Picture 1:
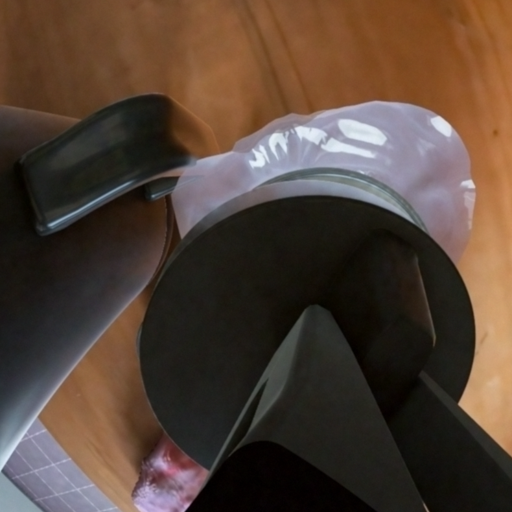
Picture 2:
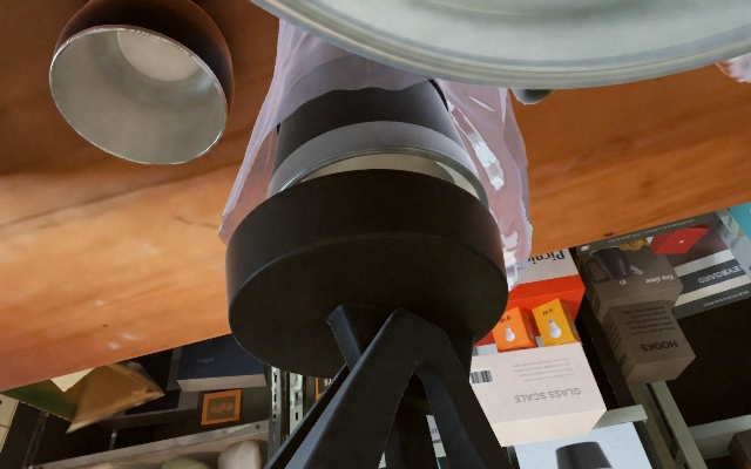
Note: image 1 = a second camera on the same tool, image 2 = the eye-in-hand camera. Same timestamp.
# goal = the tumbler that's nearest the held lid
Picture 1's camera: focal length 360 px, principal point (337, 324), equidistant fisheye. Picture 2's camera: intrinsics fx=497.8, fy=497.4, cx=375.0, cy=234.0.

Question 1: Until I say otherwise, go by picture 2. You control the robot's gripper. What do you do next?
Shift the held lid 4.8 mm to the right and 7.4 mm further from the camera. Then slide it straight on.
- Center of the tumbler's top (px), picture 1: (324, 295)
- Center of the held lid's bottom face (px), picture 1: (307, 342)
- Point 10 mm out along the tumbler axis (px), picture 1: (330, 308)
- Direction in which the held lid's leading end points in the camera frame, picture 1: [-0.18, -0.40, 0.90]
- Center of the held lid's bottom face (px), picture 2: (365, 267)
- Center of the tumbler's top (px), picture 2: (378, 235)
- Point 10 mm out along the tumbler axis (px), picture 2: (381, 261)
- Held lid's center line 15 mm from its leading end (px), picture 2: (370, 314)
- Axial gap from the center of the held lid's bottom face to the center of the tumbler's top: 16.8 mm
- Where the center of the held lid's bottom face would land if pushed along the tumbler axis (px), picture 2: (360, 221)
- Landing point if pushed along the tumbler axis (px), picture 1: (300, 315)
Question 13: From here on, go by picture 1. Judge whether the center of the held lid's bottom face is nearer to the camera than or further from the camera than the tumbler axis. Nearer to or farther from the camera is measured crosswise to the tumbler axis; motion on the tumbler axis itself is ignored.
Further
